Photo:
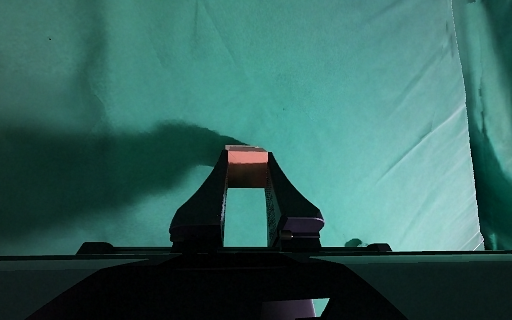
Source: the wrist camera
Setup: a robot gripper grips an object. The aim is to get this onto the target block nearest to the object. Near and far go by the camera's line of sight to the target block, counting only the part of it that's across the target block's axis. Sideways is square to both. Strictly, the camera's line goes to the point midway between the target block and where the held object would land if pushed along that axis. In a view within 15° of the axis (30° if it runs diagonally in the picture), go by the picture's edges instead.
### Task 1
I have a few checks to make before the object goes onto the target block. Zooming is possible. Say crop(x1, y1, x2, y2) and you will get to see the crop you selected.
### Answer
crop(210, 110, 310, 210)
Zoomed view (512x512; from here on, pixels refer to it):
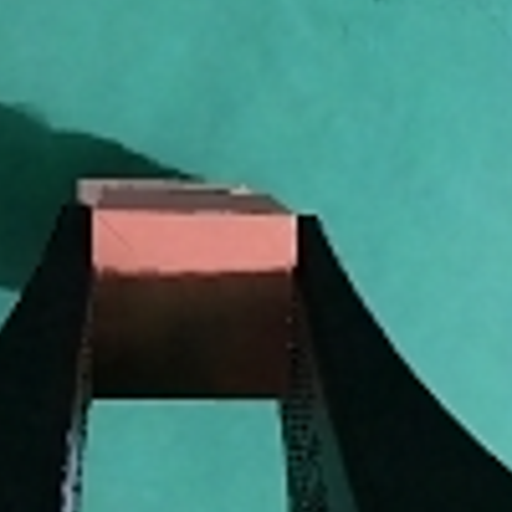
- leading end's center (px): [185, 268]
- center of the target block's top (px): [179, 265]
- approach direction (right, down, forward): [-0.32, -0.14, 0.94]
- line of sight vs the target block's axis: 17°
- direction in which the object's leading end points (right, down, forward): [-0.10, -0.19, 0.98]
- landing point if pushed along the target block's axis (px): [179, 265]
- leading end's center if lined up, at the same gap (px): [184, 268]
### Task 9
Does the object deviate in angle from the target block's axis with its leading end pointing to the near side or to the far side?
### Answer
far side
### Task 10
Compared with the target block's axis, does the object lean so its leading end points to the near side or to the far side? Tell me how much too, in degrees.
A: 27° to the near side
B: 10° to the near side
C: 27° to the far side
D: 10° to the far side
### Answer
D
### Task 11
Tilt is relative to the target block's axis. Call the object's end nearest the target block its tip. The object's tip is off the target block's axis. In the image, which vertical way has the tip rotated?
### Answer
Up
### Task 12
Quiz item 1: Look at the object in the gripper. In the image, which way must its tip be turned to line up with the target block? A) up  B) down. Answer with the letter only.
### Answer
B
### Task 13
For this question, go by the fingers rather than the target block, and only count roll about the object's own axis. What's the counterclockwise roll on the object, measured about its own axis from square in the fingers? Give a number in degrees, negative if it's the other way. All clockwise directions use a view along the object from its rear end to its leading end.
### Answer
1
